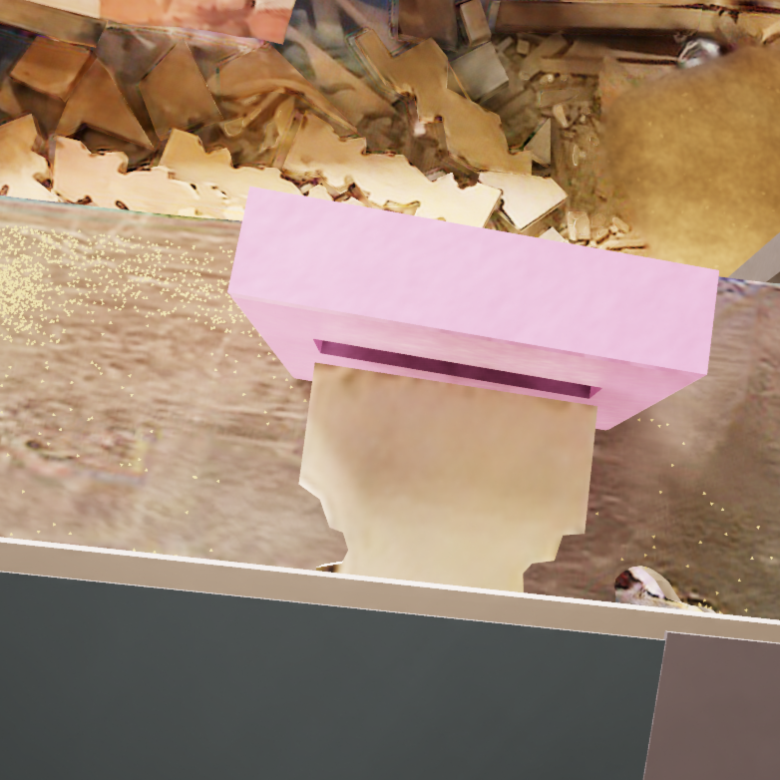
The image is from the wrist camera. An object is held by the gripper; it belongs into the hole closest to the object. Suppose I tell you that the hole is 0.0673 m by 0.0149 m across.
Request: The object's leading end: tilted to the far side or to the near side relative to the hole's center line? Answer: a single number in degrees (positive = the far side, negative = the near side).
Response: 1
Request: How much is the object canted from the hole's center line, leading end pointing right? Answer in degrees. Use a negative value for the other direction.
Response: -1
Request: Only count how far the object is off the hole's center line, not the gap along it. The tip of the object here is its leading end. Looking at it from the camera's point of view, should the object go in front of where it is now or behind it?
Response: behind
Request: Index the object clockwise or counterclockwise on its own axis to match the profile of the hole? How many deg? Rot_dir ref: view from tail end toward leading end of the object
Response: 0°
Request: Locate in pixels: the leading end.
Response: [456, 388]
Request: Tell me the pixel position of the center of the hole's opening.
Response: [457, 370]
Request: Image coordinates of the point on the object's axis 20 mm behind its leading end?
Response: [443, 473]
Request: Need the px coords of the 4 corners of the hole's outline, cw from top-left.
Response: [312, 338], [602, 387], [589, 398], [320, 353]
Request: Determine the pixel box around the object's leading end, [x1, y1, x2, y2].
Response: [315, 360, 597, 413]
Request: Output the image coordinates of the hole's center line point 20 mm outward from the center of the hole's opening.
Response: [443, 452]
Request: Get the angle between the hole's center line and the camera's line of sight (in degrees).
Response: 78
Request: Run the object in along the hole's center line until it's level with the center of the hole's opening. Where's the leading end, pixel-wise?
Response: [459, 366]
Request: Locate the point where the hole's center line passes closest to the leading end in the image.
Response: [454, 390]
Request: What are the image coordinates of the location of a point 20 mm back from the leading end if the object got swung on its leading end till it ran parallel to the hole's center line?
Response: [442, 473]
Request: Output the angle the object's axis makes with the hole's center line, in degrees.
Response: 1
